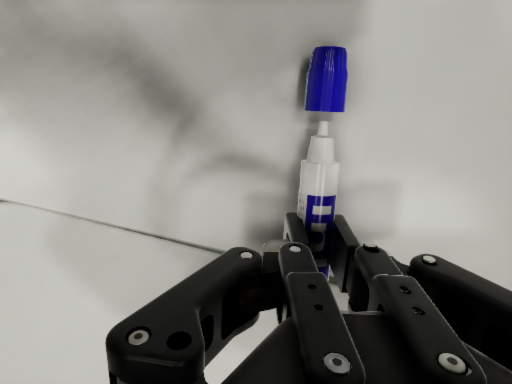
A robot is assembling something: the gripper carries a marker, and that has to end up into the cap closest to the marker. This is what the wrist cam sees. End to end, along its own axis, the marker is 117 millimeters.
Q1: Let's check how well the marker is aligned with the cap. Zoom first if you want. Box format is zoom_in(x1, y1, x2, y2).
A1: zoom_in(270, 80, 390, 200)
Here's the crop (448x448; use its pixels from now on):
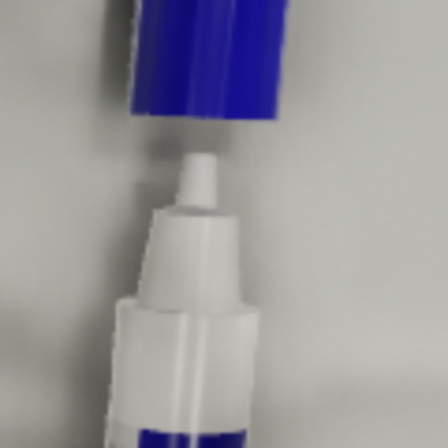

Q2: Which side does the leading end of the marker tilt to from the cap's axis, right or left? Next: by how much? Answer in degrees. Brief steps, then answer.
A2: Leading end at [200, 154]
30 mm back along its center line: [179, 396]
If it were straight, that would be at [177, 395]
The difference has a component of 1.8 px right
At about 8.01 px/mm, that's 1.8 / 8.01 = 0.2 mm
Its back end leans asin(0.2 / 30) = 0° that way
Final answer: 0°

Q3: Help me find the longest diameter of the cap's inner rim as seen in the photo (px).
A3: 124

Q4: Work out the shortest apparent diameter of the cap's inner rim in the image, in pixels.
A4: 1

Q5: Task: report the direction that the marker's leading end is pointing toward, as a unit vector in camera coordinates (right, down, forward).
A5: [0.04, -0.97, -0.22]

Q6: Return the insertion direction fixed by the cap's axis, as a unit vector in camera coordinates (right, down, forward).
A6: [0.05, -0.97, -0.24]

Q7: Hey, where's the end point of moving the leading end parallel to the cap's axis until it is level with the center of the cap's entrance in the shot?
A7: [204, 117]
